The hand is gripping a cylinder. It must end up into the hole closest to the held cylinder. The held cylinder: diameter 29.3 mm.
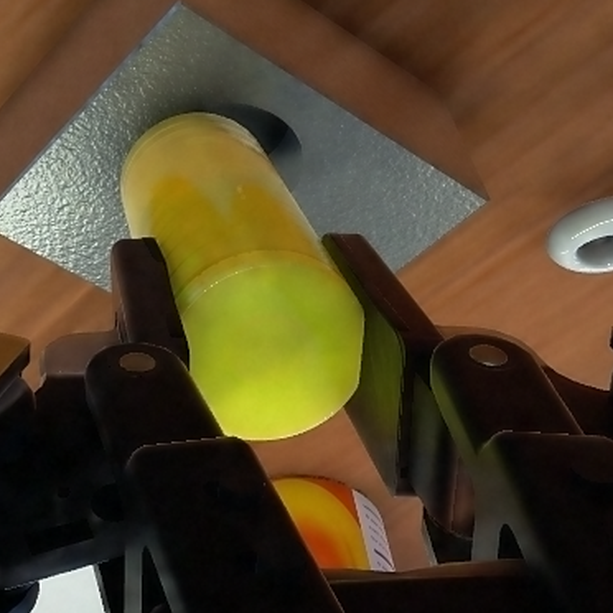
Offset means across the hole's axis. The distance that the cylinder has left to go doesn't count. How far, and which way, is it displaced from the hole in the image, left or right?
6 mm left

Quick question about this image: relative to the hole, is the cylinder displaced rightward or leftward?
It's displaced leftward.

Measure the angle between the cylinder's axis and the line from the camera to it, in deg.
26°

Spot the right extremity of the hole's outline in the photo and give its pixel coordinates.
[303, 156]

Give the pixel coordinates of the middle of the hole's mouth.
[223, 166]

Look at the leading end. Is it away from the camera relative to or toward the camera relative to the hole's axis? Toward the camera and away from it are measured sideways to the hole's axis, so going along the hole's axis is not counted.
toward

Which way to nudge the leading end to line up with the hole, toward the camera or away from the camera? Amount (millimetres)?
away, 2 mm

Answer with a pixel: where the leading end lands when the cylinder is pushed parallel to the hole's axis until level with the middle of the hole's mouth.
[191, 163]

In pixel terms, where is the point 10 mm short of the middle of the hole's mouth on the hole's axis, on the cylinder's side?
[228, 199]

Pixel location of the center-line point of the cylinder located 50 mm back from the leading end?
[252, 317]

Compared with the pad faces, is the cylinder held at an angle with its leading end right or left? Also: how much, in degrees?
left, 1°

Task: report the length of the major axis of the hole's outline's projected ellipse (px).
160 px

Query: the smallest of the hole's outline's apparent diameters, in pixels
121 px

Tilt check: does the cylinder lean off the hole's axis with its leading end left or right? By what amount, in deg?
left, 8°

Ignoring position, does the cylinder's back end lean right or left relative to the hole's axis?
right

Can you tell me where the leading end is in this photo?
[194, 181]

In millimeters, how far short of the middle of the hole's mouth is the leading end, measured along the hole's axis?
5 mm

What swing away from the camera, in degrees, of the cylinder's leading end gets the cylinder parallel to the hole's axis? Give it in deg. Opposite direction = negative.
-16

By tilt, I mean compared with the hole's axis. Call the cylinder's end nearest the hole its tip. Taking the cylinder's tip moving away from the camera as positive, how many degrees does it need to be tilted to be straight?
-16°

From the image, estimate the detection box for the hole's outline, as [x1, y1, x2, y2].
[144, 103, 303, 224]

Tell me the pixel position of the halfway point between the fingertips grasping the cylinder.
[237, 285]

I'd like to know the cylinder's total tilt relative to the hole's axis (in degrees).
18°

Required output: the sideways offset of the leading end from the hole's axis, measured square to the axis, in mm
6 mm
